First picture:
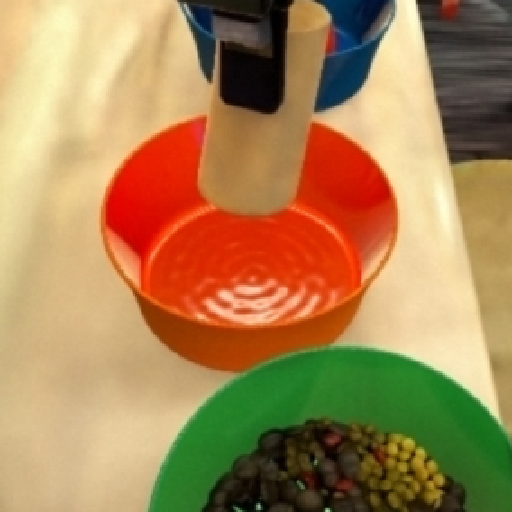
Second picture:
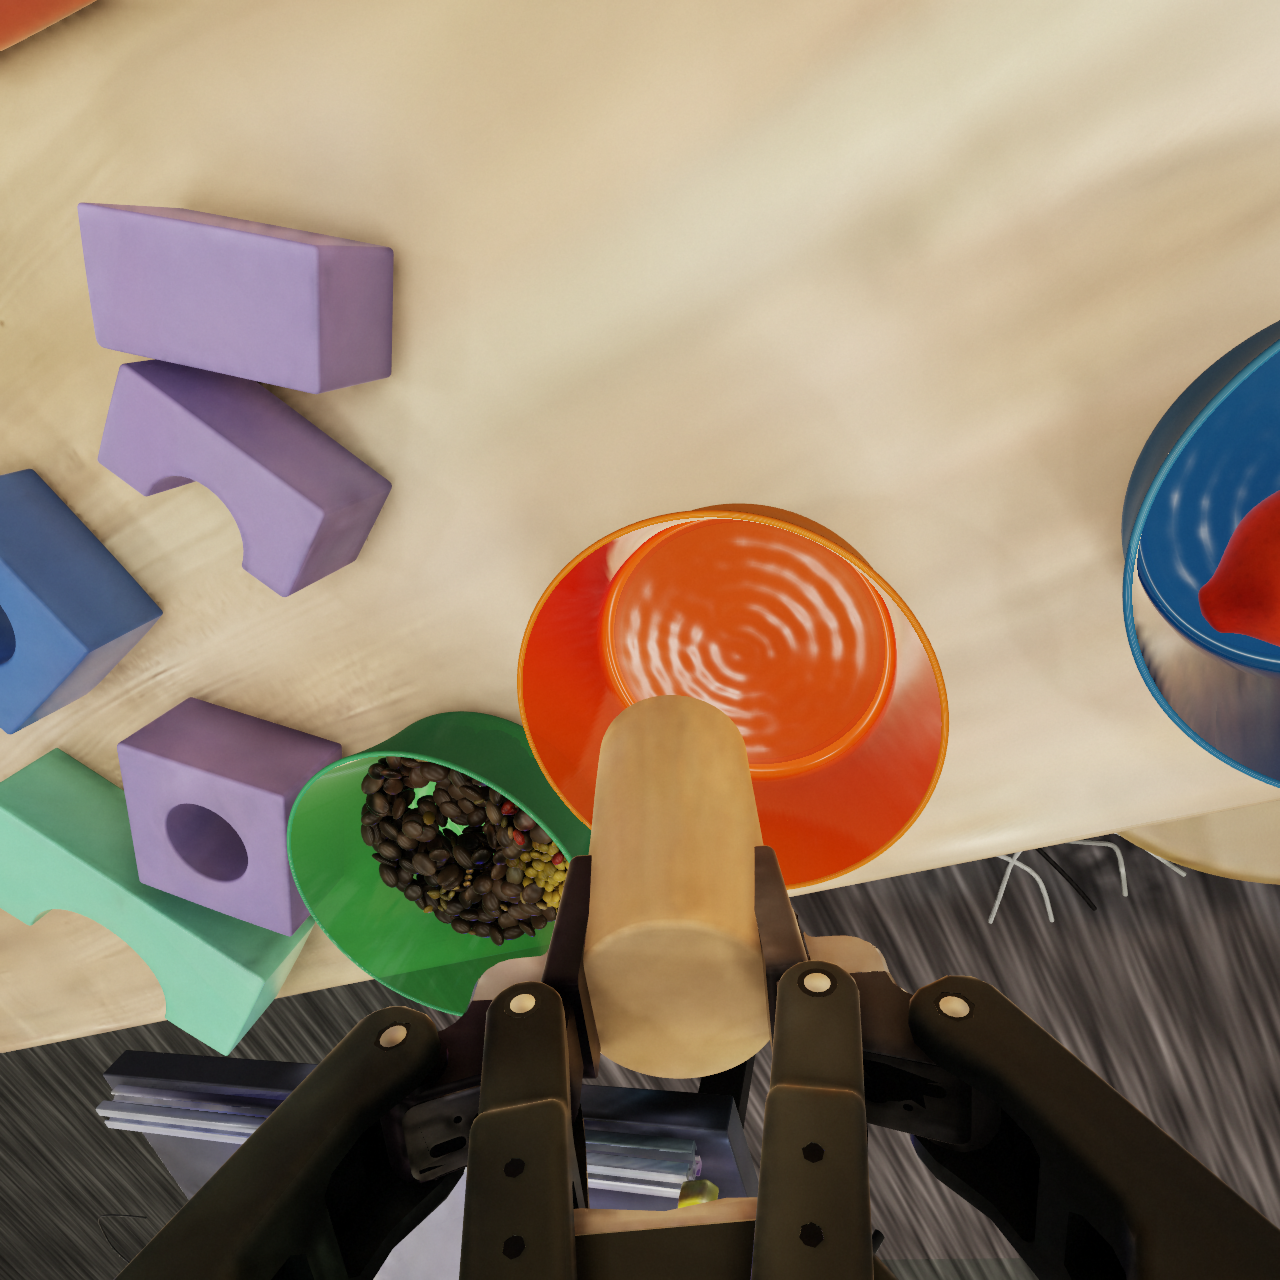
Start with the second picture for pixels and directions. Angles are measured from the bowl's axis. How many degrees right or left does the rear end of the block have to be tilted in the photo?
12° left.

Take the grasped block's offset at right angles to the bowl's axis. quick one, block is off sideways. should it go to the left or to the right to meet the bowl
to the right

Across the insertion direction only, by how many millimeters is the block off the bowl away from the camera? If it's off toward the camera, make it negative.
+3.4 mm
